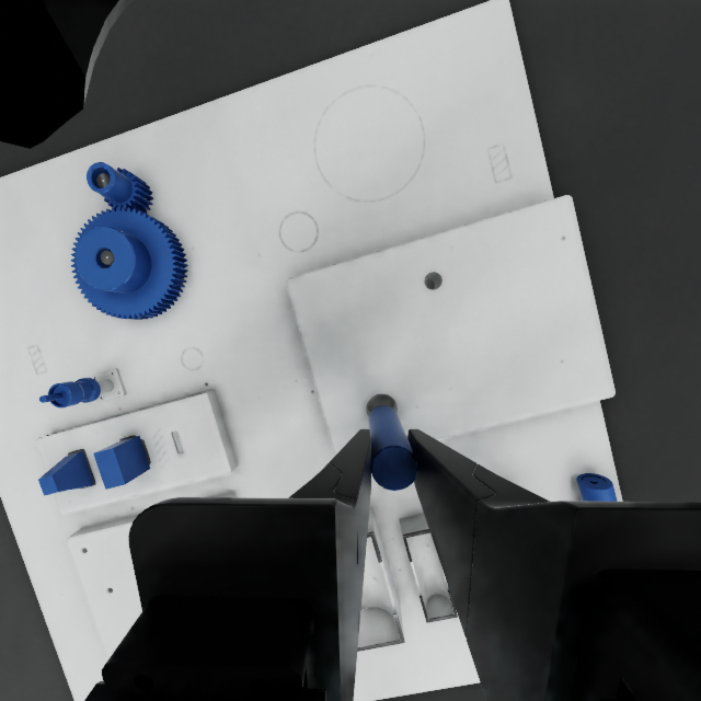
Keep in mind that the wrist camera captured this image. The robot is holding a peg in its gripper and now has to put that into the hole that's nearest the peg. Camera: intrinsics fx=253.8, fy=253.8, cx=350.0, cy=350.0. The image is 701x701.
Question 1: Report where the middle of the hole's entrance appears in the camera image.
(381, 409)
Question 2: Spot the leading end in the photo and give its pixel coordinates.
(383, 419)
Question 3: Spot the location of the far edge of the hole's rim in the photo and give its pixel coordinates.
(385, 424)
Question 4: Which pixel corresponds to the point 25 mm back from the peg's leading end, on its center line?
(387, 438)
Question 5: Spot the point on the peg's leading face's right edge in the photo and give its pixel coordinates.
(398, 416)
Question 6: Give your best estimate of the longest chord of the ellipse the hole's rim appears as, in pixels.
31
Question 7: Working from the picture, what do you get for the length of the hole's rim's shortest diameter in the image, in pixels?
30
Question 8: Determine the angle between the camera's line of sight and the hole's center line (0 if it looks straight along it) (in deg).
17.3
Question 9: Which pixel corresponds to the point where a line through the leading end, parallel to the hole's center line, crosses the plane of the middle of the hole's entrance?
(383, 417)
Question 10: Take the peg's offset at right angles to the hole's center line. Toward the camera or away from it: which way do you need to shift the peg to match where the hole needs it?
Toward
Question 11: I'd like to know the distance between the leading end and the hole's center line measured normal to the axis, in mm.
5
